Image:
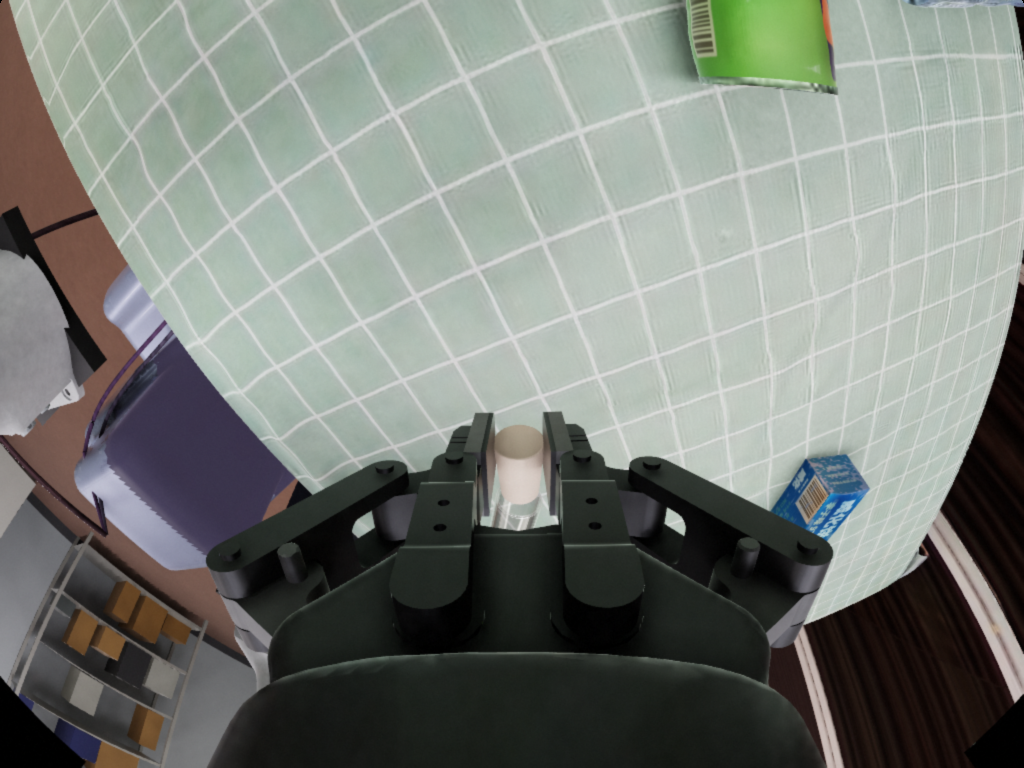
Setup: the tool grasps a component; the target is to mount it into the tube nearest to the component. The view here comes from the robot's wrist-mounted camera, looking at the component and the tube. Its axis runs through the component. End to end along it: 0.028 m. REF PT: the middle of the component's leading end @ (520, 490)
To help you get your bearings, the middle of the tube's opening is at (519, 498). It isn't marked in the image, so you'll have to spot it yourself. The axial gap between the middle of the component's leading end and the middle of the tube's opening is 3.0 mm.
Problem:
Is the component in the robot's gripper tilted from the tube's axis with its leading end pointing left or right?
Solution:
right
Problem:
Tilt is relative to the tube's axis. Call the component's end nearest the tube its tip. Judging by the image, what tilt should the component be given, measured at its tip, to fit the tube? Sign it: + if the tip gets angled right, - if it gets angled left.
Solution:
-10°
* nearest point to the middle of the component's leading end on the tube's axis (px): (520, 493)
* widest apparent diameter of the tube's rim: 42 px
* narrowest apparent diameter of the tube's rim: 32 px
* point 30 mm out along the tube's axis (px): (532, 447)
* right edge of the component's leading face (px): (539, 493)
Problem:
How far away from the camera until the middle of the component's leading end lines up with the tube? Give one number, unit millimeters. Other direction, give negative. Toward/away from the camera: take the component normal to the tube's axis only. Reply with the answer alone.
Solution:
-1.5
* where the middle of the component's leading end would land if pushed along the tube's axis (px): (519, 494)
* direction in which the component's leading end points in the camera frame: [0.03, 0.81, 0.59]
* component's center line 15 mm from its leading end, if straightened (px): (526, 466)
